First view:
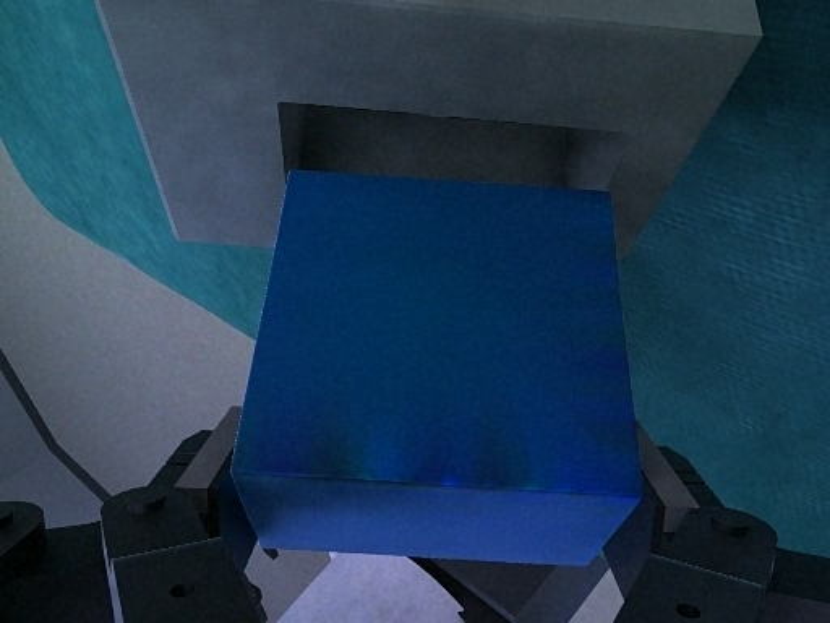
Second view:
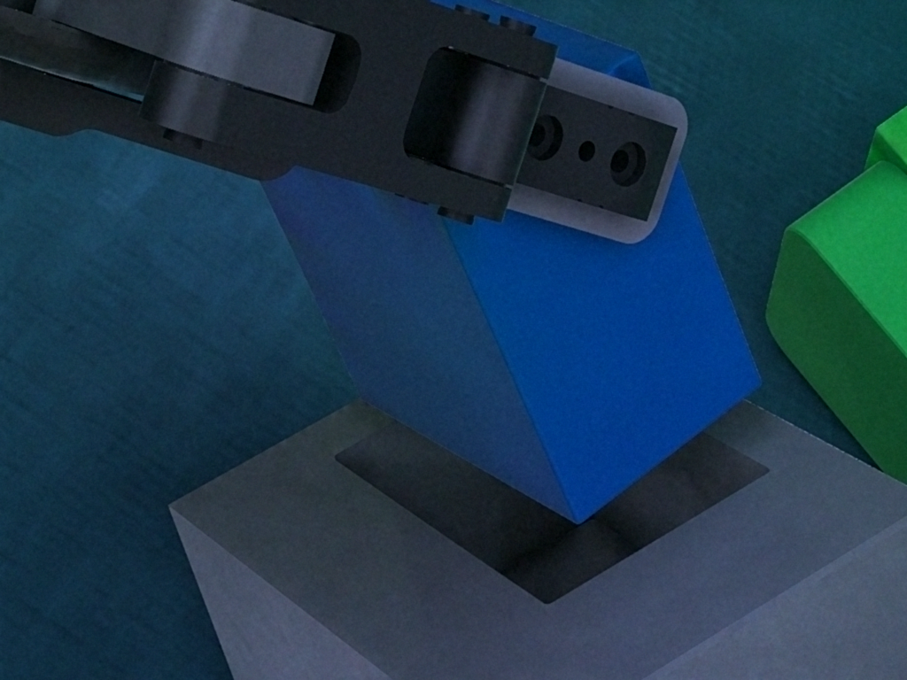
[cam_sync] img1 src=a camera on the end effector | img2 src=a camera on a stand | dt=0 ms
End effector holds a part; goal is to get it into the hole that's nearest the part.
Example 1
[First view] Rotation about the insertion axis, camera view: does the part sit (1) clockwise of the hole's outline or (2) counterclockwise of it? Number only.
2
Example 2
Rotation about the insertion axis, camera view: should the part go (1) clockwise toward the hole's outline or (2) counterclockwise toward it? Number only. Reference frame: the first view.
1
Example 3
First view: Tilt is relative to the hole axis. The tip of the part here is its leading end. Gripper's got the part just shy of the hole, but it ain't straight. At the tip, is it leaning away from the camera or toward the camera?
Away
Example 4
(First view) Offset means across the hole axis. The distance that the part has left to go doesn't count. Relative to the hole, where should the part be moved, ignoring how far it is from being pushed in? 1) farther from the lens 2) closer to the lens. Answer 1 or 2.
2
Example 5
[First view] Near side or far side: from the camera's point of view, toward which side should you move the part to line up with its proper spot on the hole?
Near side
